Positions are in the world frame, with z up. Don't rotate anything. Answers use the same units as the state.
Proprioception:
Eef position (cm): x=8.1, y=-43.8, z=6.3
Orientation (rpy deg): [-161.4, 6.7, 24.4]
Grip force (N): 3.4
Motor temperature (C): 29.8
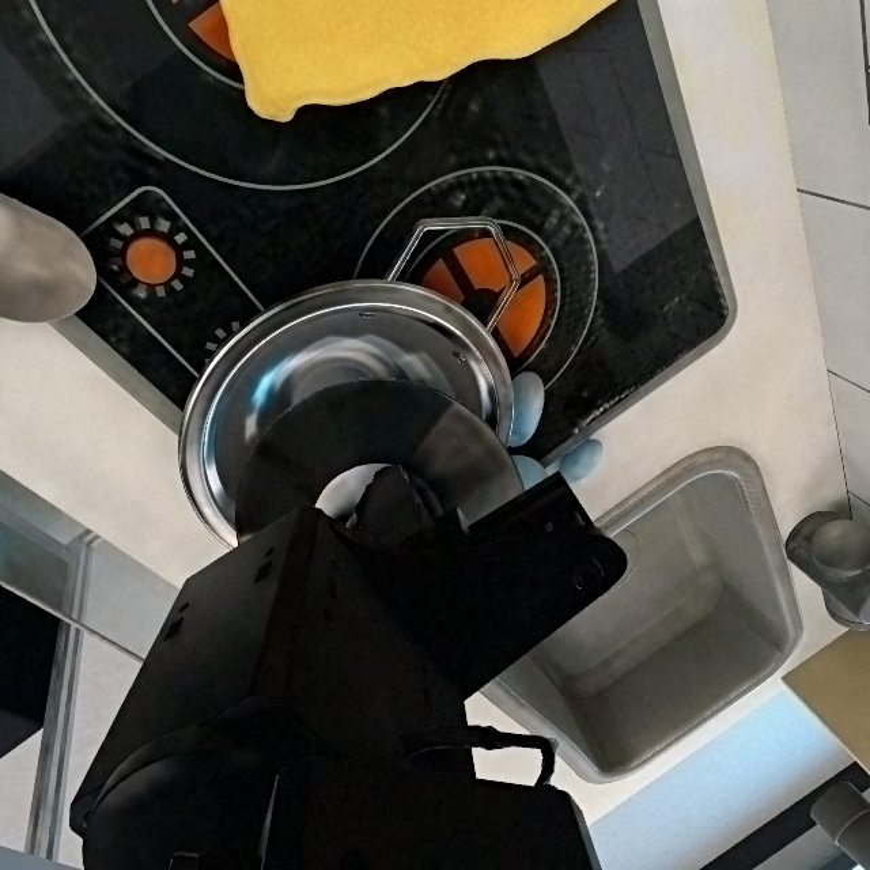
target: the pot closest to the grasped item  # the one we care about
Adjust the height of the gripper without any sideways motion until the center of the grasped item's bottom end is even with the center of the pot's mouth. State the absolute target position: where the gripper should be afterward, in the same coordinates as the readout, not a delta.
x=8.1, y=-43.8, z=3.9
